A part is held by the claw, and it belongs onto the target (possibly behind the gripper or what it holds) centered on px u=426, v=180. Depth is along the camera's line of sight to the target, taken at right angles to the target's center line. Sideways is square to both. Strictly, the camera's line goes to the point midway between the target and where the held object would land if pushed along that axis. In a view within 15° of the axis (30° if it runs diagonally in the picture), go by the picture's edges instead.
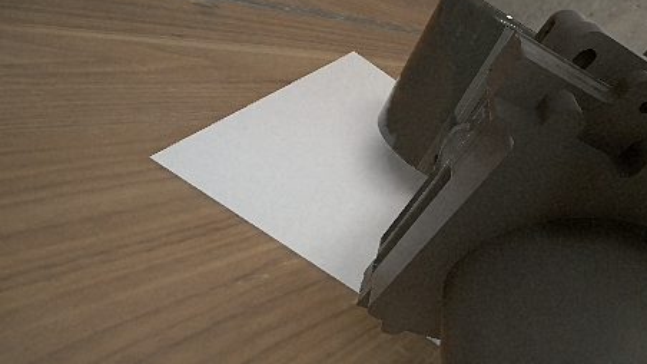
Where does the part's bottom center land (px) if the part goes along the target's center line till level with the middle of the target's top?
[406, 180]

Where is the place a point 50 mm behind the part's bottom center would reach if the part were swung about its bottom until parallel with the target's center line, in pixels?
[470, 94]

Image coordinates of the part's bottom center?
[433, 143]

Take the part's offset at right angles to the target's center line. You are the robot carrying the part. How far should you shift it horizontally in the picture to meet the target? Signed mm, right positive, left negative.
+13.5 mm

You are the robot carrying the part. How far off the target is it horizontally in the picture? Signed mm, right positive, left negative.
-13.5 mm

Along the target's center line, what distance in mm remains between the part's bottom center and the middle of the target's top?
45.0 mm

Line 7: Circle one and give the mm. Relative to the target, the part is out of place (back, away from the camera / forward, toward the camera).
Forward, toward the camera, 15.3 mm

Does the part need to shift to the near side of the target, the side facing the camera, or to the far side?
far

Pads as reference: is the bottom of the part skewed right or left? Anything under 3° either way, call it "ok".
ok

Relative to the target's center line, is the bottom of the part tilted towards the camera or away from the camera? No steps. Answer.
Towards

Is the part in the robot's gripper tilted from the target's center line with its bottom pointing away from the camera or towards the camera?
Towards

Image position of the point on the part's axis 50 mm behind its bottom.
[468, 88]

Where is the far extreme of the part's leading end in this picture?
[449, 126]

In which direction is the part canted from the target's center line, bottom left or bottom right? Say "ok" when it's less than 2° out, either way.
Right

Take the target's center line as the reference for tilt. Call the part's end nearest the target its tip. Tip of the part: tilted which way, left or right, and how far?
5° to the right

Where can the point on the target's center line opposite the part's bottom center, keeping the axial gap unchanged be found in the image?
[454, 145]
